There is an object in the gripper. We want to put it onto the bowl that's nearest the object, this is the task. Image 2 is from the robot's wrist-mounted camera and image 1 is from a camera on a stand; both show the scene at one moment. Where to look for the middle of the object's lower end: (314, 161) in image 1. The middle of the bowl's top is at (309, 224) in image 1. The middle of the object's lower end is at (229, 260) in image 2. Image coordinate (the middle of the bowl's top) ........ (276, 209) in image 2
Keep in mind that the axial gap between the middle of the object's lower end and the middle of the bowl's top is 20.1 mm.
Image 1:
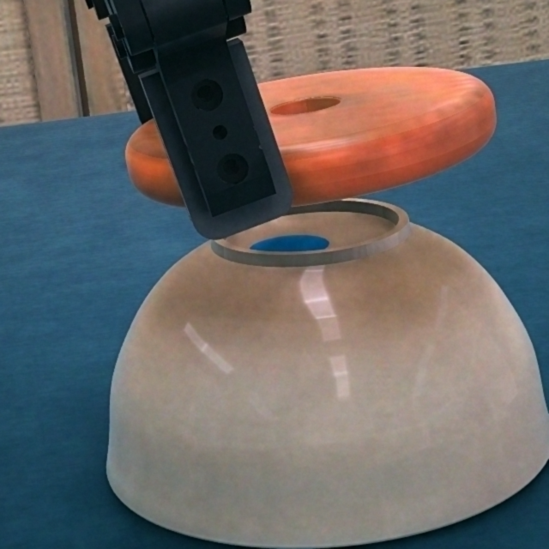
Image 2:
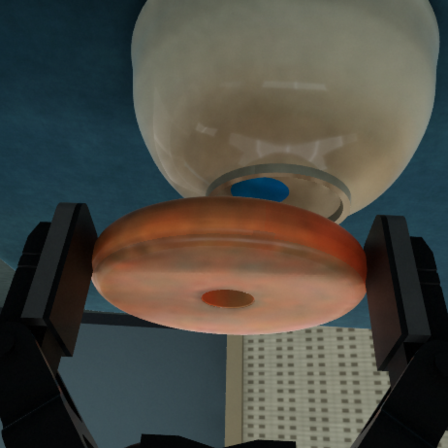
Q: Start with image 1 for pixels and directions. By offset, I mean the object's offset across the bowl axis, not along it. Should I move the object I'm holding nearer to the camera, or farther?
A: I should move it farther.
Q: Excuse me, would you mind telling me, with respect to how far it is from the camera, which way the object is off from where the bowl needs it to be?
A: Too near the camera
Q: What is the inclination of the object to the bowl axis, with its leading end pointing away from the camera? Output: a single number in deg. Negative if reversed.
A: 0
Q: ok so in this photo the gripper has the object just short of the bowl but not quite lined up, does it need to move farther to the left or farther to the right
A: farther to the left
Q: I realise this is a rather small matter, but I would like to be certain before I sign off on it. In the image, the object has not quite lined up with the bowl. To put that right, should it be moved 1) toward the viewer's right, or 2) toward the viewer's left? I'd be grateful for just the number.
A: 2
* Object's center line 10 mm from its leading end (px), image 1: (307, 120)
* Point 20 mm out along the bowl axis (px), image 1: (302, 148)
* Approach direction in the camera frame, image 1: [0.09, 0.95, 0.30]
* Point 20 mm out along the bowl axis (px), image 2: (275, 263)
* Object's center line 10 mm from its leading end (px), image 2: (228, 288)
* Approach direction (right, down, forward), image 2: [0.06, -0.91, 0.41]
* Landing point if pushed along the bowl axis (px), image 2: (233, 206)
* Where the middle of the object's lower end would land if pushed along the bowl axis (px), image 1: (320, 240)
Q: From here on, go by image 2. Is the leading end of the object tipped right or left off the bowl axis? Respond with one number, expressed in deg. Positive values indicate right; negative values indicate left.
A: -1
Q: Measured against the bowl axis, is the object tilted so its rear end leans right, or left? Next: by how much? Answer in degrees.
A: Right, 1°
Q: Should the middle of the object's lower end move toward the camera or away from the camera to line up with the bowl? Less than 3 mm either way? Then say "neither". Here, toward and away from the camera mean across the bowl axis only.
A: neither
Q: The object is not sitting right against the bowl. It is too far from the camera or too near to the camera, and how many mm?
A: Too near to the camera, by 0.9 mm.
